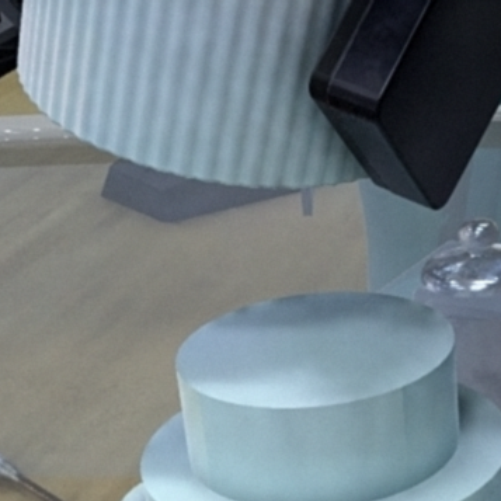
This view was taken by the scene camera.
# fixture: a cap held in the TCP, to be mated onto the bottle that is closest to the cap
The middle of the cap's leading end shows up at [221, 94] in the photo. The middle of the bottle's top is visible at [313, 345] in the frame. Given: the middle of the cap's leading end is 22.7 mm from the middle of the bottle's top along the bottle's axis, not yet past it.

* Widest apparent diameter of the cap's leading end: 408 px
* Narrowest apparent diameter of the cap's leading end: 164 px
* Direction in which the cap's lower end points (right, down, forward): [-0.15, 0.77, 0.62]
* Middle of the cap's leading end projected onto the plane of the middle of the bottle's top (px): [246, 306]
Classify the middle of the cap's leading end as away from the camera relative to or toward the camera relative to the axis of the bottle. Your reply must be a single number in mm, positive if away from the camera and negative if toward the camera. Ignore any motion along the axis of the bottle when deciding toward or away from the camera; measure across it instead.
+12.3
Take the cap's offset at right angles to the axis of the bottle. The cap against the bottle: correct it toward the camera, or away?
toward the camera
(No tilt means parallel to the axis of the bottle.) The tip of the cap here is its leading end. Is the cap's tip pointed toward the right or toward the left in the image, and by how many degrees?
Toward the left, 15°
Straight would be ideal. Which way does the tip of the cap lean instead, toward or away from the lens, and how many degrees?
Away from the lens, 9°
